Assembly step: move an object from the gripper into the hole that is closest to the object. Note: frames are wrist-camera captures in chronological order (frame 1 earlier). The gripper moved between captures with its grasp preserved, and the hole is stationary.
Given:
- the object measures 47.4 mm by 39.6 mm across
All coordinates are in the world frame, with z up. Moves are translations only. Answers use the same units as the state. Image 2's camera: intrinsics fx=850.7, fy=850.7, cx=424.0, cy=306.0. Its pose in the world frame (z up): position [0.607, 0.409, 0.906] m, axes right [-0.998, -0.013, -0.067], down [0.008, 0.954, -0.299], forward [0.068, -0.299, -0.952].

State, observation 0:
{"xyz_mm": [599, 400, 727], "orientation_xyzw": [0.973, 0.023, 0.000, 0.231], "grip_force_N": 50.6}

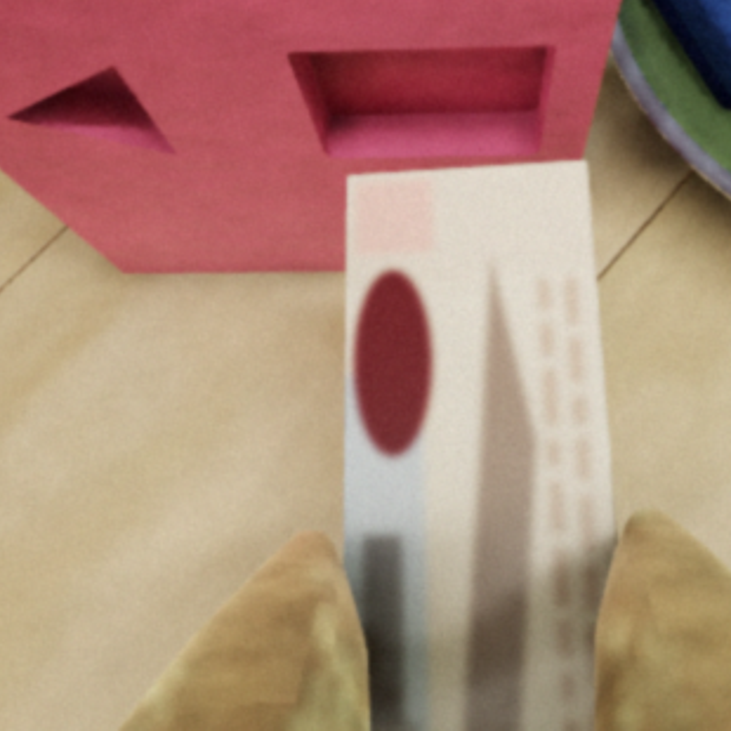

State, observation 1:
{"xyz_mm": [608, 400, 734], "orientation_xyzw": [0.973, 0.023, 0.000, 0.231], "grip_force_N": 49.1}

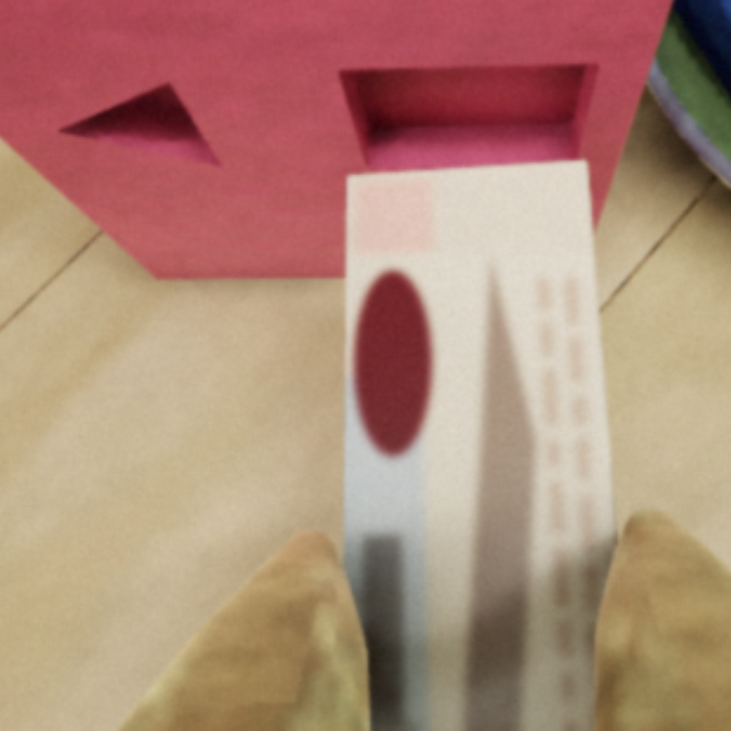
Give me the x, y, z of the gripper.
[608, 400, 734]
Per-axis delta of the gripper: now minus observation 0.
[9, 0, 7]
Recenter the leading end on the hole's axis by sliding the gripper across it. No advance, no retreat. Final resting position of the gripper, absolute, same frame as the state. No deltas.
[608, 400, 736]
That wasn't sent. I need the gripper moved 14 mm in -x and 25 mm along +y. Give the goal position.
[594, 425, 734]
